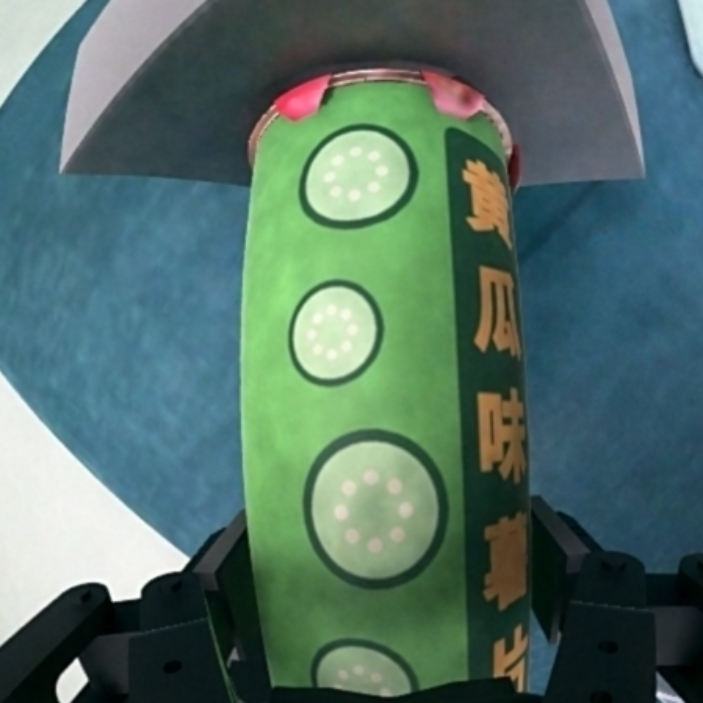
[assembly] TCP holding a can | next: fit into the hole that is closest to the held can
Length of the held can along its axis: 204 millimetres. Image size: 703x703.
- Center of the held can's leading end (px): (383, 156)
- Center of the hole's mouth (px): (368, 124)
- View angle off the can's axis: 53.8°
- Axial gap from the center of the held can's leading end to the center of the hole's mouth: 11.9 mm
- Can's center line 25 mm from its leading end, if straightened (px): (387, 244)
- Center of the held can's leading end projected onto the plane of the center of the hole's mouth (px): (382, 118)
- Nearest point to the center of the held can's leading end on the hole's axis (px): (369, 161)
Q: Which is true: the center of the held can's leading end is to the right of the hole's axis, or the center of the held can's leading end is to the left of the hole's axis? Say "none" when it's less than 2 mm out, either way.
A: Right
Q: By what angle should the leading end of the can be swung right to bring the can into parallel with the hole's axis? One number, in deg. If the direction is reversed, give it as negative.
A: -1.9
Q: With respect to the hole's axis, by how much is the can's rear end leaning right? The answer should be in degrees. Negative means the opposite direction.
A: -1.9
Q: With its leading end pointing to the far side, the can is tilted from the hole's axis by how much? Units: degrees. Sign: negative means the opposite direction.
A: 15.4
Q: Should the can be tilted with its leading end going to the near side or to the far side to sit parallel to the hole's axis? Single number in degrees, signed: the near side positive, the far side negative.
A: 15.4
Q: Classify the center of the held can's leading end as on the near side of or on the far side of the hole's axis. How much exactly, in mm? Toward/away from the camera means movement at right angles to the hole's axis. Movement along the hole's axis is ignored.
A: 3.5 mm to the near side
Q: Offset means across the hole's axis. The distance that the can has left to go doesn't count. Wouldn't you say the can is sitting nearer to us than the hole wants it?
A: Yes
